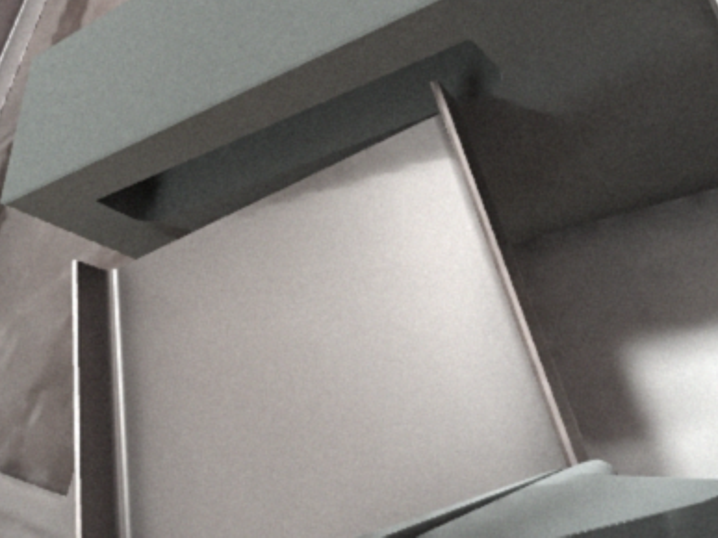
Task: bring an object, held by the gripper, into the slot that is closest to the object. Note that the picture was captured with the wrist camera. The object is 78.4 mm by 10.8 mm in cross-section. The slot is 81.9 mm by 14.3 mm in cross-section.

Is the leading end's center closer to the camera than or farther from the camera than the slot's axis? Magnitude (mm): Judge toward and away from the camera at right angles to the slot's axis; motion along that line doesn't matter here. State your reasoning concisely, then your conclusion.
Leading end at (251, 190), slot at (279, 148)
Gap along the axis ≈ 5.9 mm
Pushed straight in, it lands at (251, 161)
Its miss has a component of 12.5 px farther from the camera
Scale that way ≈ 2.82 px/mm
Offset = 12.5 / 2.82 = 4.4 mm
Answer: 4.4 mm farther

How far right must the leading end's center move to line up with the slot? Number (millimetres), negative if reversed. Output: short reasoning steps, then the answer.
Leading end at (251, 190), slot at (279, 148)
Gap along the axis ≈ 5.9 mm
Pushed straight in, it lands at (251, 161)
Its miss has a component of 27.1 px left
Scale that way ≈ 5.55 px/mm
Offset = 27.1 / 5.55 = 4.9 mm
Answer: 4.9

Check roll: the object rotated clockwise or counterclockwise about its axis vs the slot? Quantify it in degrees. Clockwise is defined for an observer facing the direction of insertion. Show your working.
Across its leading end, its midline runs from (90, 269) to (449, 93)
Matched to the slot, that would run from (102, 272) to (441, 85)
So it's rolled about 4° clockwise
Answer: 4 degrees clockwise

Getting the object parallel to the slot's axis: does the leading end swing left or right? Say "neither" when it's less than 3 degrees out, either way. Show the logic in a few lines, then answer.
Leading end at (251, 190)
50 mm back along its center line: (304, 500)
If it were straight, that would be at (246, 507)
The difference has a component of 57.8 px right
At about 7.12 px/mm, that's 57.8 / 7.12 = 8.1 mm
Its back end leans asin(8.1 / 50) = 9° that way, so its leading end points left
Answer: right

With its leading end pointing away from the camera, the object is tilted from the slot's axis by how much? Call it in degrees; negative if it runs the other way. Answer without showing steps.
1
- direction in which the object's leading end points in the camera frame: [-0.17, -0.80, 0.58]
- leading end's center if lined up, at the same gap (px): (279, 178)
